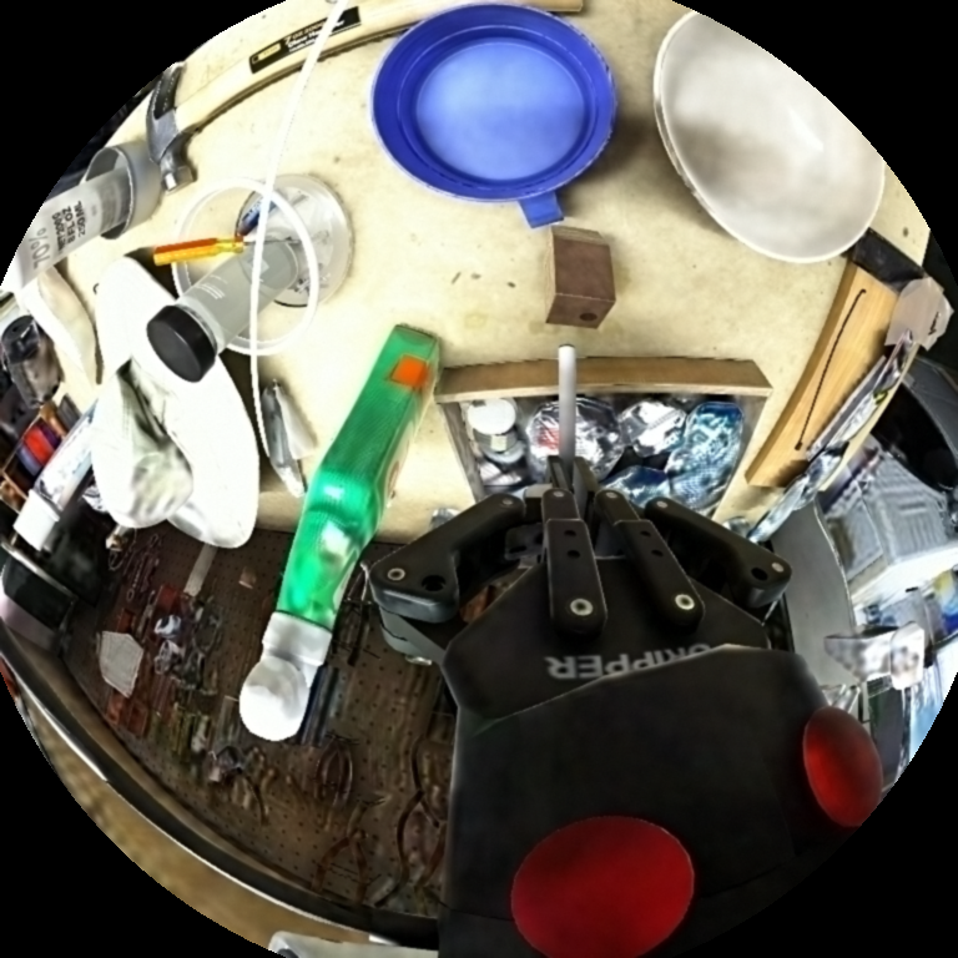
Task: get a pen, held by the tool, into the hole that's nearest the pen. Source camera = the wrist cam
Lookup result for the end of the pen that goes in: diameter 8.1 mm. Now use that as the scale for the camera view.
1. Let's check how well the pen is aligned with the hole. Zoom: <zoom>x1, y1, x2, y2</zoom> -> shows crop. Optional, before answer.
<zoom>470, 270, 620, 420</zoom>
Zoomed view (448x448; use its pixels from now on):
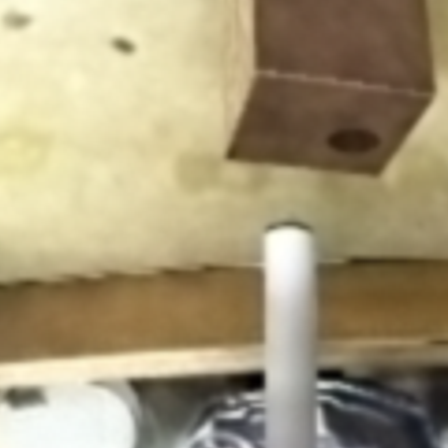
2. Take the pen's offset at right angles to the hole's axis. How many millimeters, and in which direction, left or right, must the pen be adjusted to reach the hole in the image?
11.2 mm, right
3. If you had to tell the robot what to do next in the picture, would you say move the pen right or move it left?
I'd say move it right.
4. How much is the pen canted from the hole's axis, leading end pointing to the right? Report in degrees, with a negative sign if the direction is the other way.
0
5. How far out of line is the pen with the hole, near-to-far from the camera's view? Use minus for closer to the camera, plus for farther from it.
-5.3 mm
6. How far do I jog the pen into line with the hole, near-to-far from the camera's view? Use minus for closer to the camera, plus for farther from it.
+5.3 mm
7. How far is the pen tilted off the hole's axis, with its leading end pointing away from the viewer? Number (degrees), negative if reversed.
-2
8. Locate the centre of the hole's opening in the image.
(353, 141)
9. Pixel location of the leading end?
(289, 229)
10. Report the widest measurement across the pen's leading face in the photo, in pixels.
50
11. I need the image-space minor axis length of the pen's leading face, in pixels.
17
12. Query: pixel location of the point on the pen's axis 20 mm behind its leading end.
(290, 347)
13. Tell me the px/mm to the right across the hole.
5.8
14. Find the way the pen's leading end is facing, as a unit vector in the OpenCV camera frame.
[0.03, -1.00, -0.02]
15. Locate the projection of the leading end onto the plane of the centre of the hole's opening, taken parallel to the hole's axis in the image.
(286, 127)
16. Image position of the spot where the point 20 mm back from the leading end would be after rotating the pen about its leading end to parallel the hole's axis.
(289, 346)
